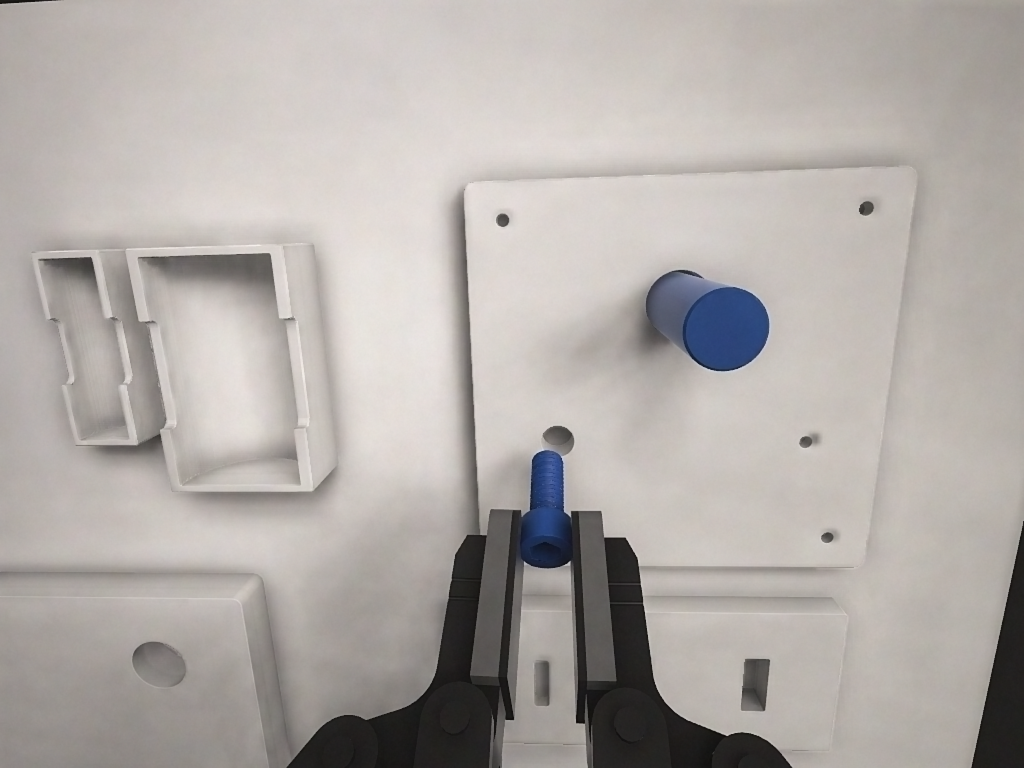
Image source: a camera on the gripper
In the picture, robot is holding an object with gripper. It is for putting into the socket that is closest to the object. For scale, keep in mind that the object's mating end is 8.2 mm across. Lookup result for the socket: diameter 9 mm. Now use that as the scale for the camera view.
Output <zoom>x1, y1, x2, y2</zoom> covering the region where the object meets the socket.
<zoom>470, 370, 660, 560</zoom>
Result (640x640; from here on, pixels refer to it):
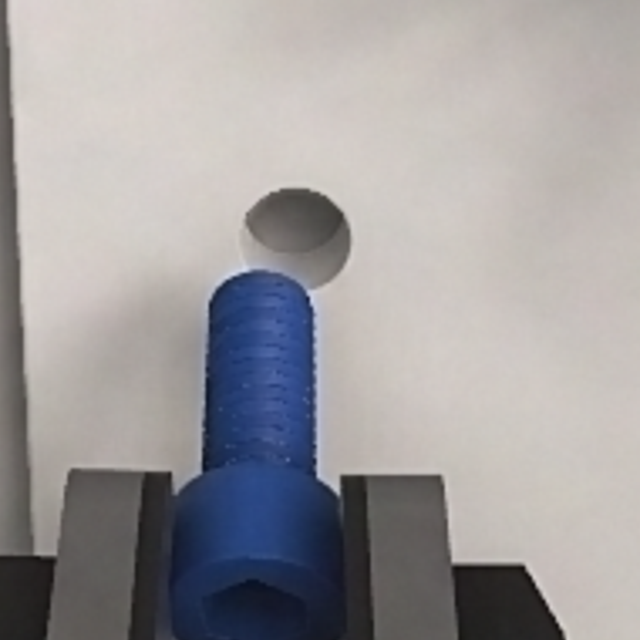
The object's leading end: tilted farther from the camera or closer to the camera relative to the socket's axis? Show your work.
If it were straight, the object would be seen about 22° from end-on
It's seen about 47° from end-on
Its tail end leans 47 - 22 = 25° farther from the camera, so its leading end points closer to the camera
Final answer: Closer
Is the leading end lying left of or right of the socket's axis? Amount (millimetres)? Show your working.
Leading end at (261, 307), socket at (295, 241)
Gap along the axis ≈ 10.4 mm
Pushed straight in, it lands at (261, 260)
Its miss has a component of 34.5 px left
Scale that way ≈ 11.99 px/mm
Offset = 34.5 / 11.99 = 2.9 mm
Final answer: 2.9 mm left
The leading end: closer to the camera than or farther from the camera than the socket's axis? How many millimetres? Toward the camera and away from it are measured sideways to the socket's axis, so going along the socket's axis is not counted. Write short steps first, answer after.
Leading end at (261, 307), socket at (295, 241)
Gap along the axis ≈ 10.4 mm
Pushed straight in, it lands at (261, 260)
Its miss has a component of 18.1 px farther from the camera
Scale that way ≈ 11.27 px/mm
Offset = 18.1 / 11.27 = 1.6 mm
Final answer: 1.6 mm farther
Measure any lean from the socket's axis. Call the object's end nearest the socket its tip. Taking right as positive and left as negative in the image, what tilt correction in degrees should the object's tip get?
-2°
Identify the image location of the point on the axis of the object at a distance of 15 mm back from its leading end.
(258, 459)
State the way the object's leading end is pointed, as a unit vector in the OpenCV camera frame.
[0.06, -0.63, 0.78]
